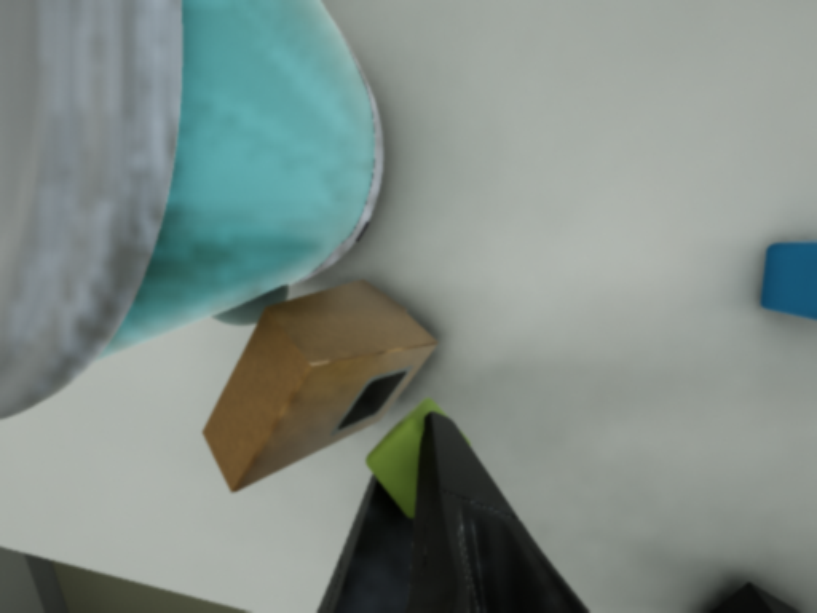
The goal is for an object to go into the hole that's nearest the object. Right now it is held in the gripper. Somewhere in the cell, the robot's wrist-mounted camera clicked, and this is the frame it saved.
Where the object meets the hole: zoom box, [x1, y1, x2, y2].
[280, 320, 470, 510]
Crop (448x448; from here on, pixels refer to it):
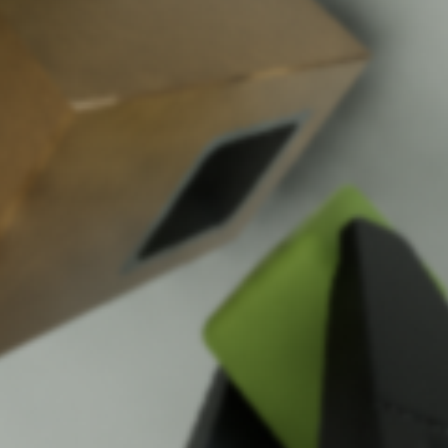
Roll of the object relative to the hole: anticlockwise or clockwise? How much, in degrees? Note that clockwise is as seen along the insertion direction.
5 degrees clockwise
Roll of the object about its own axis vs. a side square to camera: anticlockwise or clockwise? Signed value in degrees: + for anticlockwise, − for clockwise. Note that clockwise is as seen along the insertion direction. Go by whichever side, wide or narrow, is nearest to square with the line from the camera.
31
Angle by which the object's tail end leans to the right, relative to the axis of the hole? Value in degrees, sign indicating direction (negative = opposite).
0
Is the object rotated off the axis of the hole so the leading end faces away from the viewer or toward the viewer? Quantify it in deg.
14 degrees toward
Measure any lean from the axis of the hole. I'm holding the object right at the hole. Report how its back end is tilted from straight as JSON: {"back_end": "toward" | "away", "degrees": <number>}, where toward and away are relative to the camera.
{"back_end": "away", "degrees": 14}
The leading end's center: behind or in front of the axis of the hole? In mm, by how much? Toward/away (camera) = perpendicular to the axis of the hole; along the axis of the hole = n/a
Can't tell exactly from this view: probably between 11.0 mm in front and 1.0 mm in front. A closer look or another angle would help.
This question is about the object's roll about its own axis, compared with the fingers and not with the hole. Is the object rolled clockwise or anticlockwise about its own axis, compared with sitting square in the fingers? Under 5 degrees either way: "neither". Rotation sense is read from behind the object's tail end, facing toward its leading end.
clockwise
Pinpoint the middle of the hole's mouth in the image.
[222, 187]
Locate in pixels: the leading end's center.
[277, 249]
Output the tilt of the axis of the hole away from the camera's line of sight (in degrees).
73
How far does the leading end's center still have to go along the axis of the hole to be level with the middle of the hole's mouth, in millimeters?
15.5 mm
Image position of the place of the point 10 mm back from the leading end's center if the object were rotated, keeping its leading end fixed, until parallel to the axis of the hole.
[317, 298]
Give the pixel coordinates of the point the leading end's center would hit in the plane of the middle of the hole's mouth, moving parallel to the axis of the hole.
[219, 180]
